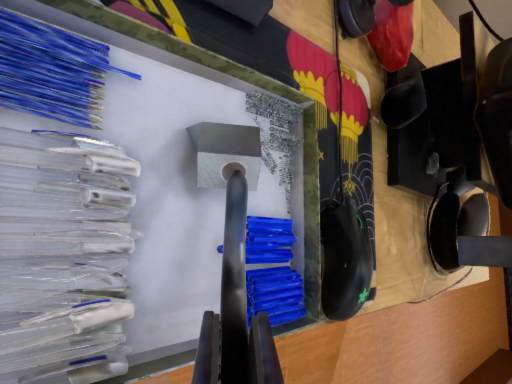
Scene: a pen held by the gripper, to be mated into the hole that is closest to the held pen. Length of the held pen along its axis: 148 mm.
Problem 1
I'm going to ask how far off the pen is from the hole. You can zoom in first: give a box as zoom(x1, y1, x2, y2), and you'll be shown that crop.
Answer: zoom(180, 130, 290, 240)
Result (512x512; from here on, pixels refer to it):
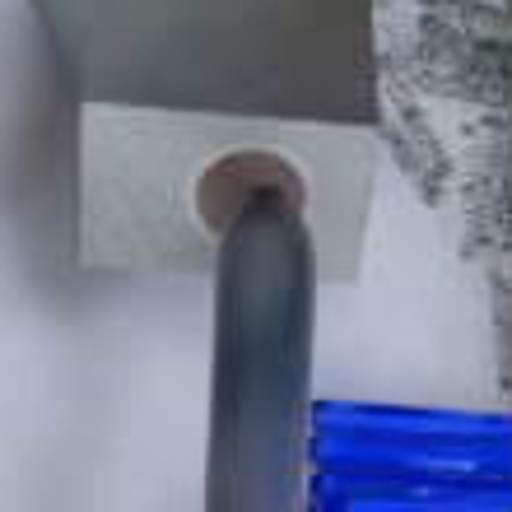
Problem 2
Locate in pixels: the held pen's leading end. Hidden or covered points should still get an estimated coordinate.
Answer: (266, 198)
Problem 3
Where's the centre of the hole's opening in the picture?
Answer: (250, 197)
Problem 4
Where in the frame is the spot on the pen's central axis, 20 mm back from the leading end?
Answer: (263, 311)
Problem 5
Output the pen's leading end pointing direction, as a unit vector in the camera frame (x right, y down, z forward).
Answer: [-0.02, -0.74, 0.67]
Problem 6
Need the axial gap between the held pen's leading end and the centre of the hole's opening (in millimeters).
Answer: 9.4
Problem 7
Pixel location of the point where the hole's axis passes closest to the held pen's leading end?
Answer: (249, 238)
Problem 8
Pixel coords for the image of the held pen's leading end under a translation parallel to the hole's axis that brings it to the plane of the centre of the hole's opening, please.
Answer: (266, 158)
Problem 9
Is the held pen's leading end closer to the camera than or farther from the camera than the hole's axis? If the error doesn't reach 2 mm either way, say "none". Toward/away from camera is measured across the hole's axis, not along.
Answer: closer
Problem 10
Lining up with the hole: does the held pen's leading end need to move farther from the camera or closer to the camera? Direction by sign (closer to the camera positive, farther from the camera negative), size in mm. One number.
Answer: -6.9
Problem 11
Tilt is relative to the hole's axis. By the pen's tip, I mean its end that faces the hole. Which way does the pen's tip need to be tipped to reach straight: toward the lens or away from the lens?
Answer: Away from the lens, by 9°.
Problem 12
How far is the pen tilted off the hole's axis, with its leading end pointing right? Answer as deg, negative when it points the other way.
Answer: 0
